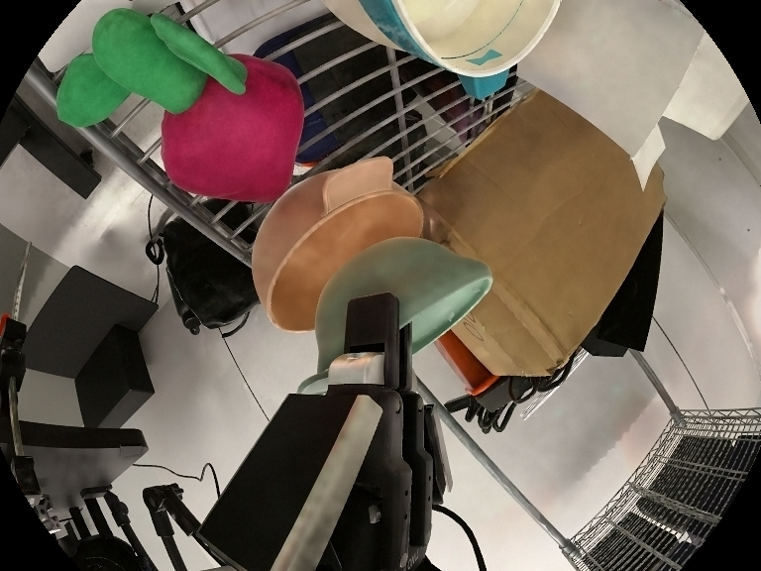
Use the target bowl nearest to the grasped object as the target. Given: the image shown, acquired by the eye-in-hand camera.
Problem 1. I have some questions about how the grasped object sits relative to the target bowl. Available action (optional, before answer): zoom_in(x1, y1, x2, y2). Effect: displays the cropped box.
zoom_in(170, 140, 500, 470)
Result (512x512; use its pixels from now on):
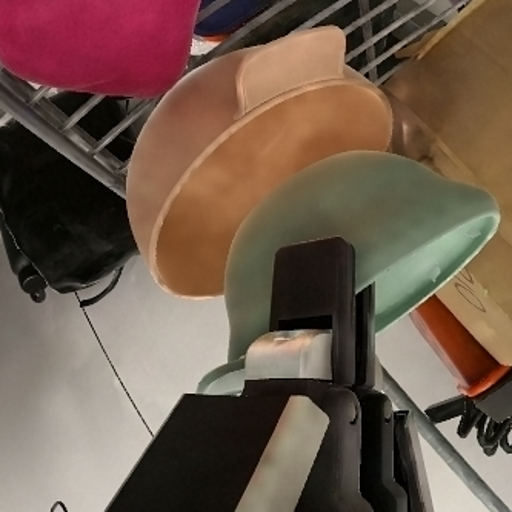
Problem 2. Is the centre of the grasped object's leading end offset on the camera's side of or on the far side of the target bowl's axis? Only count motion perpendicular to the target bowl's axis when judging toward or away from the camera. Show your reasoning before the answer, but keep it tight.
Leading end at [310, 215], target bowl at [284, 203]
Gap along the axis ≈ 6.7 mm
Pushed straight in, it lands at [301, 204]
Its miss has a component of 11.7 px away from the camera
Scale that way ≈ 1.02 px/mm
Offset = 11.7 / 1.02 = 11.5 mm
So: Far side
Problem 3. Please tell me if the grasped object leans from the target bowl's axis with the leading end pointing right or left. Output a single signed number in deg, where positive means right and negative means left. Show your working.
Leading end at [310, 215]
50 mm back along its center line: [378, 311]
If it were straight, that would be at [388, 304]
The difference has a component of 12.3 px left
At about 2.56 px/mm, that's 12.3 / 2.56 = 4.8 mm
Its tail end leans asin(4.8 / 50) = 6° that way, so its leading end points right
So: 6
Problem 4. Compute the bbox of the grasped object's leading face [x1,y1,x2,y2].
[227, 148, 385, 270]
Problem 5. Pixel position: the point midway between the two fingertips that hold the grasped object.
[326, 256]
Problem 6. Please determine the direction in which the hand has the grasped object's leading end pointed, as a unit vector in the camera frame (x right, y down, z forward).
[-0.54, -0.76, 0.36]
